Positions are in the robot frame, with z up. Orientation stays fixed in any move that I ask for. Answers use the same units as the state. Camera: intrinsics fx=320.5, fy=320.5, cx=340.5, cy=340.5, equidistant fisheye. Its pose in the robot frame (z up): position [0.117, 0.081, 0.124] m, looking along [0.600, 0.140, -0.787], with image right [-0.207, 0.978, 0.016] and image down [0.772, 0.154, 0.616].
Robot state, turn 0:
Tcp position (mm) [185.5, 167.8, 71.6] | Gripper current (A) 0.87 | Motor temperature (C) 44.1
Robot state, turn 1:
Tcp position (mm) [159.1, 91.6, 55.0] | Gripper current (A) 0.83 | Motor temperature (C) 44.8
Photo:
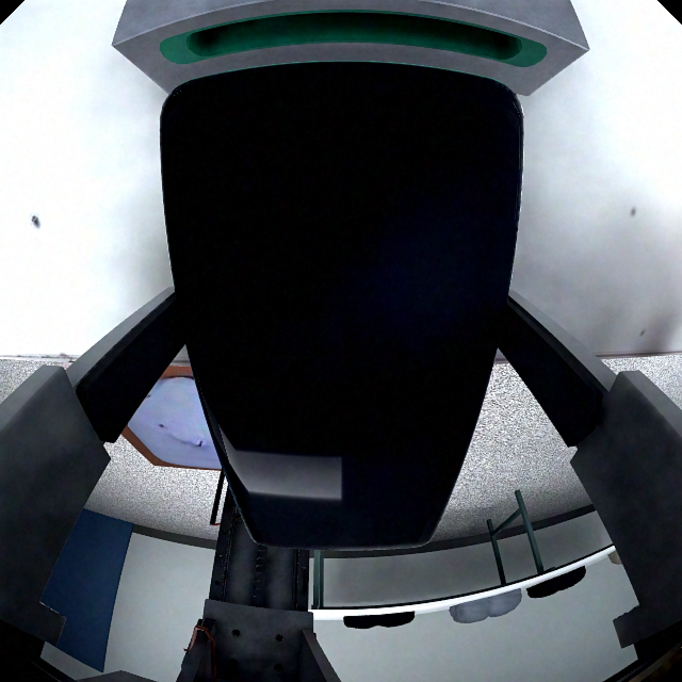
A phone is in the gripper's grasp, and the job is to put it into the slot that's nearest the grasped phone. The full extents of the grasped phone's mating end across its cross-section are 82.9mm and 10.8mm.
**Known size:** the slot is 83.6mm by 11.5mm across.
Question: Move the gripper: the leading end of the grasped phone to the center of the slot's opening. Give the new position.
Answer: [146.7, 93.1, 46.8]
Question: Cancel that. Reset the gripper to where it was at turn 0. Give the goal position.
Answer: [185.5, 167.8, 71.6]
